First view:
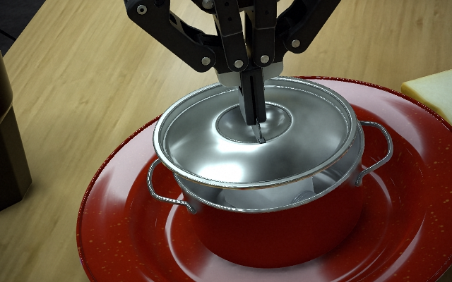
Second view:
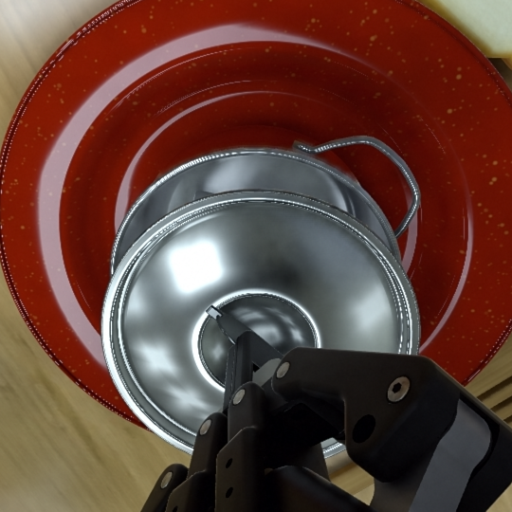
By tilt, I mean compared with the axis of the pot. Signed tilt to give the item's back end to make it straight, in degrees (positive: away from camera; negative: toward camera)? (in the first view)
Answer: -4°

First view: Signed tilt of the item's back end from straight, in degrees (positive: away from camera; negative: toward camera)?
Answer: +4°

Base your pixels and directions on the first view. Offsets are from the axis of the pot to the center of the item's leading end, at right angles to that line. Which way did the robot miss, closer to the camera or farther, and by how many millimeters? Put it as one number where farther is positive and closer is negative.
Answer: -9 mm

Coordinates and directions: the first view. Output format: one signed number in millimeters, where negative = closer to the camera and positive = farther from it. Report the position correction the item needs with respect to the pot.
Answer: 9

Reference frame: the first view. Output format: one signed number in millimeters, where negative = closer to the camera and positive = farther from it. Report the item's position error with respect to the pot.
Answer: -9

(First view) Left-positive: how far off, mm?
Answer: 5 mm

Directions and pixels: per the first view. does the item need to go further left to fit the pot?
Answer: no

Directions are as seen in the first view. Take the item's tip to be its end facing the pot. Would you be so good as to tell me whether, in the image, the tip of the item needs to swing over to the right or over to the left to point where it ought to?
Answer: It needs to swing 4° over to the right.

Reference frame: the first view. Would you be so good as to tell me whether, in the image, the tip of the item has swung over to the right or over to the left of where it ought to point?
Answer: It has swung 4° over to the left.
